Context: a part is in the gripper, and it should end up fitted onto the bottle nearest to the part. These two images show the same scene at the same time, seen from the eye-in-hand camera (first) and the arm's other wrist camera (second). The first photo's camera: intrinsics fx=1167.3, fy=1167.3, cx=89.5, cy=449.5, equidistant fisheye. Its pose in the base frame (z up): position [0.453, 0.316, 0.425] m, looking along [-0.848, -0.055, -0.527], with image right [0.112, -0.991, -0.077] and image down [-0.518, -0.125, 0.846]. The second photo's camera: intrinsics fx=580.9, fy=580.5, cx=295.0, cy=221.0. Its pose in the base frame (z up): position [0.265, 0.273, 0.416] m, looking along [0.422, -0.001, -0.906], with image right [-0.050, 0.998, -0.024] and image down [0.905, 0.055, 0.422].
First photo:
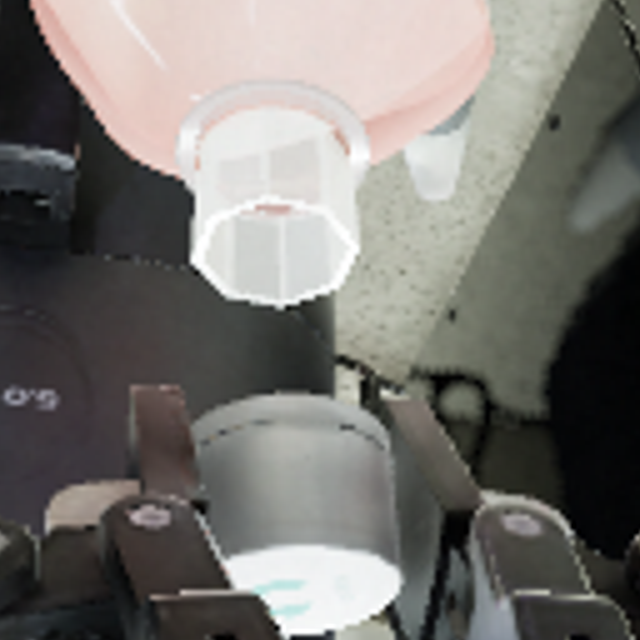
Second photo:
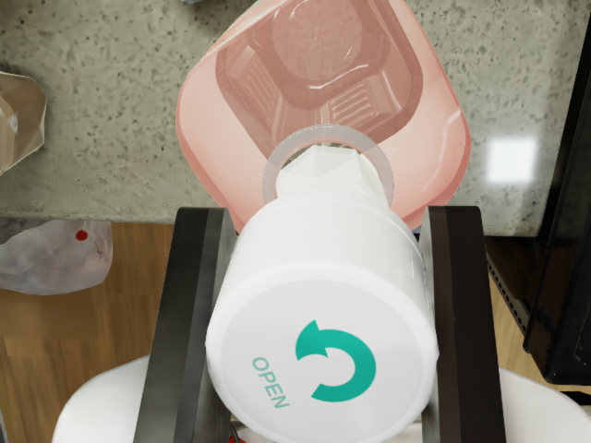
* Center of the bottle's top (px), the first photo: (275, 253)
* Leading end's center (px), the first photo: (282, 451)
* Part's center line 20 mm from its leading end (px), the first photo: (292, 576)
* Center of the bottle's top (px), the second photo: (331, 228)
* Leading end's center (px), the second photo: (327, 277)
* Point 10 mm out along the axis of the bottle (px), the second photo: (333, 250)
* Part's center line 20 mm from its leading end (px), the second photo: (321, 354)
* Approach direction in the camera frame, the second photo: [0.02, -0.42, 0.91]
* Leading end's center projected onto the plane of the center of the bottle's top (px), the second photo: (323, 200)
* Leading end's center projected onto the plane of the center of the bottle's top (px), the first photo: (278, 282)
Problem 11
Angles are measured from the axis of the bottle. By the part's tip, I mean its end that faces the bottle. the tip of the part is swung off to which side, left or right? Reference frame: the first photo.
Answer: left
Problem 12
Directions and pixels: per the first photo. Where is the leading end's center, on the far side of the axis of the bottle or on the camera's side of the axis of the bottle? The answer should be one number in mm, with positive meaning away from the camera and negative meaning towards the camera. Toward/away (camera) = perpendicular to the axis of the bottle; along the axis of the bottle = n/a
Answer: 6.9
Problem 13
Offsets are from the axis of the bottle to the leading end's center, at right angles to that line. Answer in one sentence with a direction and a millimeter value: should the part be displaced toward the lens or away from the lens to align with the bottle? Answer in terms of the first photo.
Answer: It should be displaced 6.9 mm toward the lens.
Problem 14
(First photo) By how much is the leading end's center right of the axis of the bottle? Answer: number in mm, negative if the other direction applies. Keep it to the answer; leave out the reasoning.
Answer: 0.5
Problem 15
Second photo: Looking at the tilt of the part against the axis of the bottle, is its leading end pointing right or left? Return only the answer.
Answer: Right
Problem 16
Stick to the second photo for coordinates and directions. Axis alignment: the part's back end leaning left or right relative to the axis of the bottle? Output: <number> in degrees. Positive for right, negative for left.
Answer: -3.8
